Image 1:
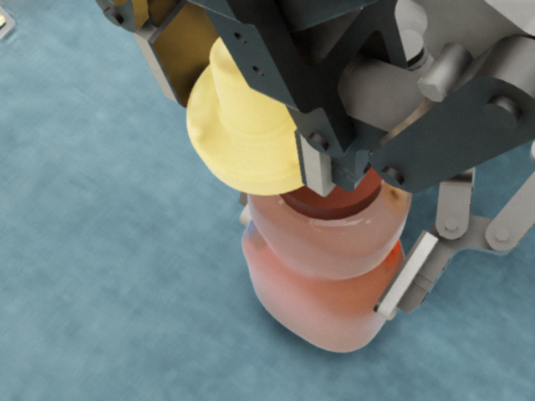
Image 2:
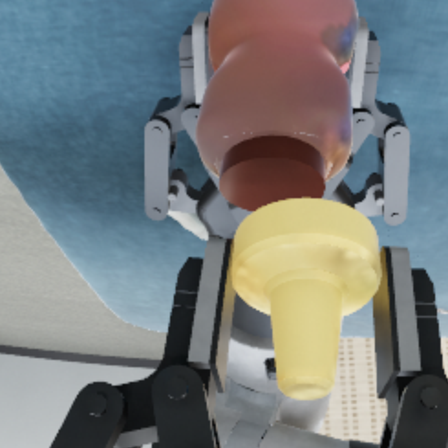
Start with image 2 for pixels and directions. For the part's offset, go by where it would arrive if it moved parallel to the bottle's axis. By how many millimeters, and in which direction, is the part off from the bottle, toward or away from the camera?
15.5 mm toward the camera
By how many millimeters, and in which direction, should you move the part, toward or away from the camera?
15.5 mm away from the camera
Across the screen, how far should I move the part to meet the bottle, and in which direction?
11.1 mm to the left
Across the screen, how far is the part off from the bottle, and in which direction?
11.1 mm to the right
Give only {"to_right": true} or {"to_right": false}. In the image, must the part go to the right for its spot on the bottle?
{"to_right": false}
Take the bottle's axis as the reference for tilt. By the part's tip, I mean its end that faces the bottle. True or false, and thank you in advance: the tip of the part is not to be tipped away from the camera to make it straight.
True
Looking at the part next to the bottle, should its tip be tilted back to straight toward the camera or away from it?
Its tip should be tilted back toward the camera.
